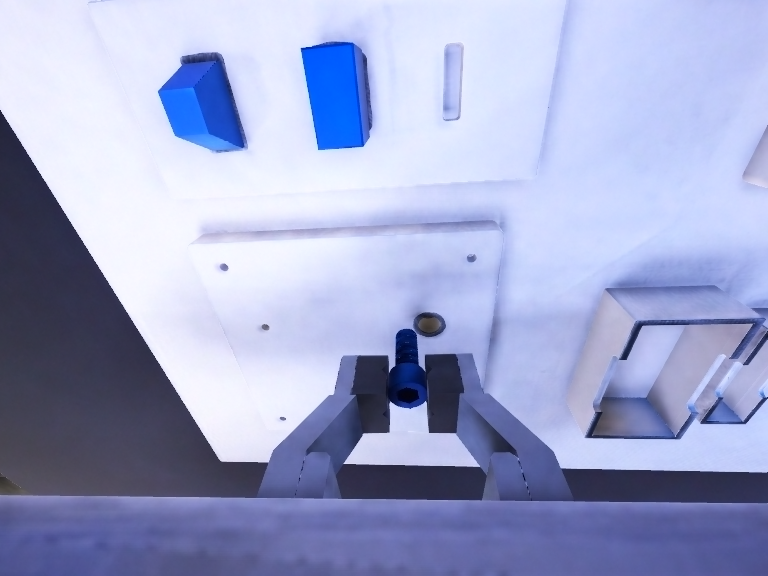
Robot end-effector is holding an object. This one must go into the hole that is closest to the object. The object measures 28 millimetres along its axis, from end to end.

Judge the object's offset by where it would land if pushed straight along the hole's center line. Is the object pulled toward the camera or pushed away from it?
pulled
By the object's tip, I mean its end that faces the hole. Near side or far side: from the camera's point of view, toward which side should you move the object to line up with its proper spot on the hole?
Far side
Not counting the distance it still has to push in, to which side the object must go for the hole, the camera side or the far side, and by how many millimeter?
To the far side, 1.0 mm.
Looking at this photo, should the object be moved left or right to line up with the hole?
It should be moved right.
